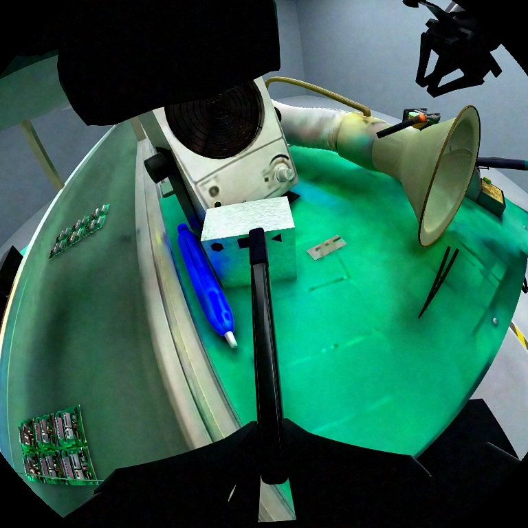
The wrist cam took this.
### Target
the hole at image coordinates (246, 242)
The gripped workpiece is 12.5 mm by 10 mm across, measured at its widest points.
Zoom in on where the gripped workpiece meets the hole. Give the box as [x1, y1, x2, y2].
[210, 190, 310, 290]
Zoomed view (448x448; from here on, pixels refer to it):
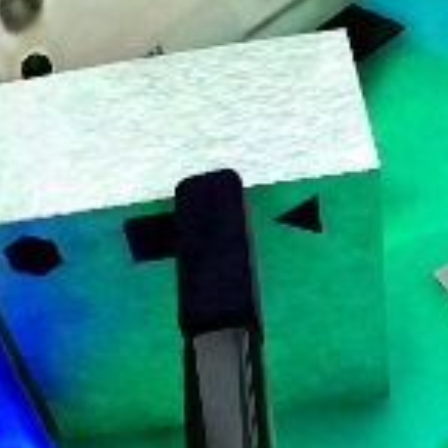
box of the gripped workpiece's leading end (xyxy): [174, 161, 248, 215]

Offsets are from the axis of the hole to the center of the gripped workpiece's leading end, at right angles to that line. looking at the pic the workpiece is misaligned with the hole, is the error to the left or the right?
to the right

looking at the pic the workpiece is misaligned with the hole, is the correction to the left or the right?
to the left
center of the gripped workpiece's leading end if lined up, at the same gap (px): [166, 244]
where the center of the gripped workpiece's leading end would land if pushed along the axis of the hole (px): [211, 180]
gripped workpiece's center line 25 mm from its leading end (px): [217, 283]

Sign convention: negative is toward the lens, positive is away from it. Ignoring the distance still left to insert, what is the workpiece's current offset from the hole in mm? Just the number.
-14

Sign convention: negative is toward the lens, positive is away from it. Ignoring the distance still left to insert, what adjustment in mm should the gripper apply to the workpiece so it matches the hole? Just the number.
14
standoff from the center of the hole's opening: 2 mm
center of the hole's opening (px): [165, 236]

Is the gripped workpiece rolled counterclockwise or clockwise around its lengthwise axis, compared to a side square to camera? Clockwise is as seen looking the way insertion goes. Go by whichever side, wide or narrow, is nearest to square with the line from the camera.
counterclockwise
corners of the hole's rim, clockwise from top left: [125, 221], [195, 210], [205, 250], [137, 260]
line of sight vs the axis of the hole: 45.0°
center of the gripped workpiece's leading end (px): [211, 188]

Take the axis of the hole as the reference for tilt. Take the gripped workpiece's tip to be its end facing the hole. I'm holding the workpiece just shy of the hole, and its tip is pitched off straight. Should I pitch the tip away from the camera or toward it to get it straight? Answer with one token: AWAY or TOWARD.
TOWARD

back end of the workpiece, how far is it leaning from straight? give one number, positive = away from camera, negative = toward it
-3.2°

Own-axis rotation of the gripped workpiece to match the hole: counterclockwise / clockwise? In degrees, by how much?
5.4° clockwise
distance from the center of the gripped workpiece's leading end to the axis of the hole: 17 mm
